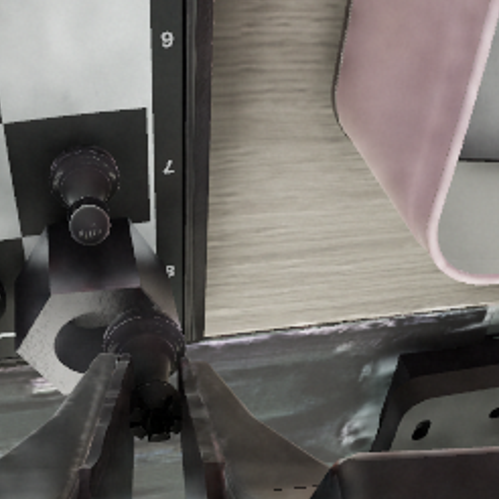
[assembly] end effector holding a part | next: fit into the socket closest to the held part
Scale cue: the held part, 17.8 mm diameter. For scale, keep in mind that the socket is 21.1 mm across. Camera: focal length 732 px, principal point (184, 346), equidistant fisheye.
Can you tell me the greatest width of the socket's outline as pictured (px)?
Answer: 91

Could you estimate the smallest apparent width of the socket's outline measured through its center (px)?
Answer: 63

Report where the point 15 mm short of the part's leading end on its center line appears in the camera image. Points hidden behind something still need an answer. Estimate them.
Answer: (150, 381)

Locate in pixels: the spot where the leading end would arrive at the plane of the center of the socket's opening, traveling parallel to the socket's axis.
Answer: (138, 317)

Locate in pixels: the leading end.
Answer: (142, 339)

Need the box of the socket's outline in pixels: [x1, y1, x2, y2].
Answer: [53, 311, 144, 374]

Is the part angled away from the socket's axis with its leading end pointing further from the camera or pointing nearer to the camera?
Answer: Further

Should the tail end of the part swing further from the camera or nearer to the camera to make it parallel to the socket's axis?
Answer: Further

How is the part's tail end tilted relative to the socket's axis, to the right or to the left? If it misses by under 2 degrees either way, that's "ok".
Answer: ok

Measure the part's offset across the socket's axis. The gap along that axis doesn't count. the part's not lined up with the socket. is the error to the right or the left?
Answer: to the right

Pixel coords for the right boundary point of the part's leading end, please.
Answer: (182, 333)

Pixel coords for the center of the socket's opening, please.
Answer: (99, 344)

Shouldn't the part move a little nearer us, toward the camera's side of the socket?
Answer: No

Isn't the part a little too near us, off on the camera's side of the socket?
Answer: Yes

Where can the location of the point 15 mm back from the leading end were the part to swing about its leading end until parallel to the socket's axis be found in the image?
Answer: (152, 391)
